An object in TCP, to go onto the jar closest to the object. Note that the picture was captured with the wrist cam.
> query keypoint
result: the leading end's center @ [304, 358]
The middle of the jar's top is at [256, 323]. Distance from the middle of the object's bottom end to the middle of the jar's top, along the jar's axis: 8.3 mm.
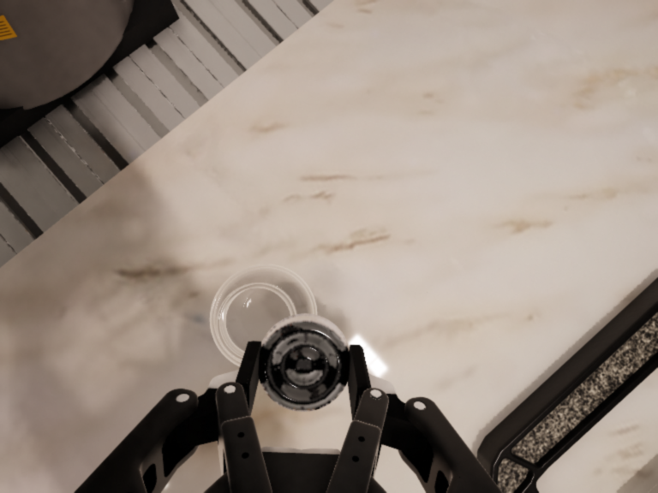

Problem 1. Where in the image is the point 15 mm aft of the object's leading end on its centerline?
[304, 368]

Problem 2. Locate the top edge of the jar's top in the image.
[256, 283]

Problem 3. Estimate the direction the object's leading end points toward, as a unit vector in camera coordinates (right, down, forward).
[-0.06, -0.05, 1.00]

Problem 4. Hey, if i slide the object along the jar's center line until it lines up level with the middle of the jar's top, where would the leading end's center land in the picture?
[304, 355]

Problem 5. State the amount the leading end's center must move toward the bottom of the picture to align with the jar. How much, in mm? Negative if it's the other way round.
-19.2

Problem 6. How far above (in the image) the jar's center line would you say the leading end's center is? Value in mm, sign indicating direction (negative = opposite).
-19.2

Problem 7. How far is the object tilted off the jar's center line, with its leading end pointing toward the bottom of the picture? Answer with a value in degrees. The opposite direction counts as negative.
-9

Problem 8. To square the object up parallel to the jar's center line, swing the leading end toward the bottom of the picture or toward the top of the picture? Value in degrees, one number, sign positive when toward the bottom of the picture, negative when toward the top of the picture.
9
